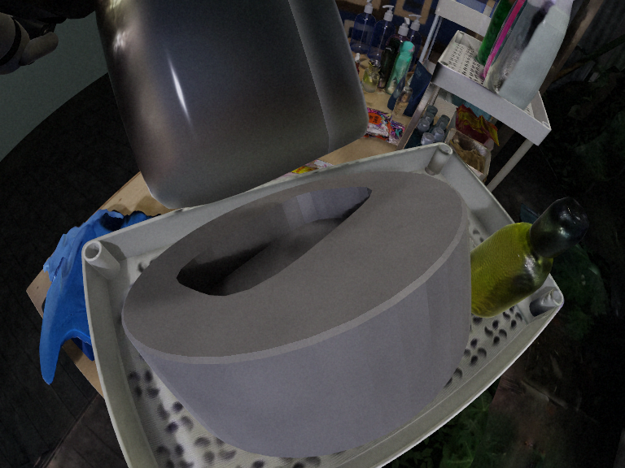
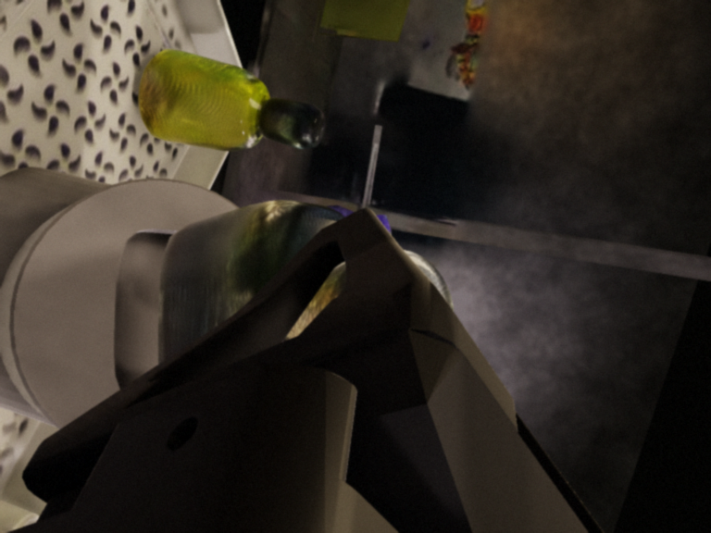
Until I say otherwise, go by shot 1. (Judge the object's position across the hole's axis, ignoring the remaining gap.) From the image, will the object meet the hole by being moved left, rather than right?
Yes
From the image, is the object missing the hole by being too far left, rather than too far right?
No
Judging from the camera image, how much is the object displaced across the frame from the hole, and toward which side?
4.4 mm toward the right
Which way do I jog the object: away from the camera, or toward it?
away
